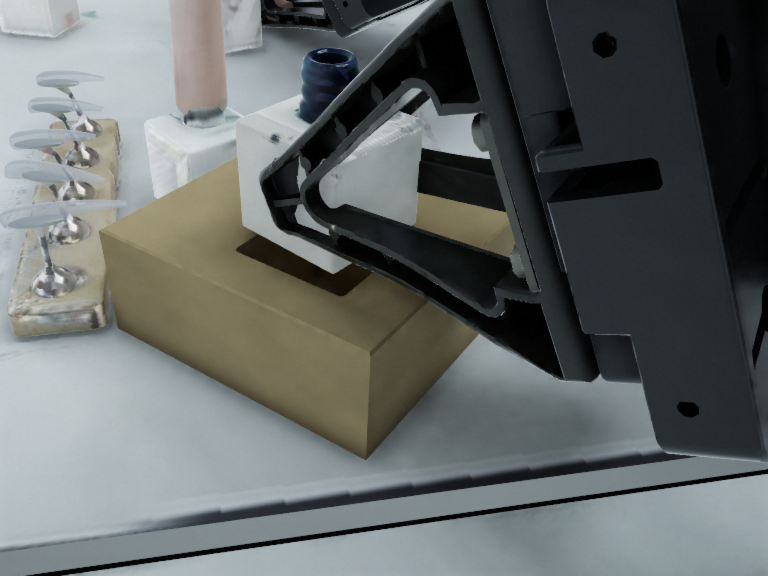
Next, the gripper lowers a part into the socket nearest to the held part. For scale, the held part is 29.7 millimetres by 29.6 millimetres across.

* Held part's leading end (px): [330, 226]
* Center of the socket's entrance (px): [327, 242]
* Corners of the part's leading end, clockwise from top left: [240, 227], [327, 183], [417, 225], [333, 278]
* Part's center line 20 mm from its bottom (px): [330, 149]
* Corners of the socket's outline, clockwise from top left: [233, 250], [314, 197], [417, 235], [342, 297]
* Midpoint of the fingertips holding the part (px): [316, 174]
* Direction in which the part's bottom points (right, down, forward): [-0.04, 0.80, 0.59]
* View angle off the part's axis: 58.0°
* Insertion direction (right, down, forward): [-0.04, 0.81, 0.59]
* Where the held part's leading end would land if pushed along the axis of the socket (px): [330, 237]
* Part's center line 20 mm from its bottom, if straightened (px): [330, 149]
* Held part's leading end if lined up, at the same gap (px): [327, 231]
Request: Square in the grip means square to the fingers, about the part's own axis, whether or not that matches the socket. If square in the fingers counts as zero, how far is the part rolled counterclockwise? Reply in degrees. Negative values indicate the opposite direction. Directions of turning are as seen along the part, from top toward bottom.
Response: -7.4
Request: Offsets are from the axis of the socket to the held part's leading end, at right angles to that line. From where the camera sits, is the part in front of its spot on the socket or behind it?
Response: behind
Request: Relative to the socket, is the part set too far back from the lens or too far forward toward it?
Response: Too far back from the lens, 2.4 mm.
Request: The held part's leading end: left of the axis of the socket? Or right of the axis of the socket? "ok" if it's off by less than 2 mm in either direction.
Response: ok
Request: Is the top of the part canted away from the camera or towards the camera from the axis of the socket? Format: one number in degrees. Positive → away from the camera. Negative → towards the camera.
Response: -0.4
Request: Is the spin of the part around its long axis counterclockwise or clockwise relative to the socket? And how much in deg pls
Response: 6.7° clockwise
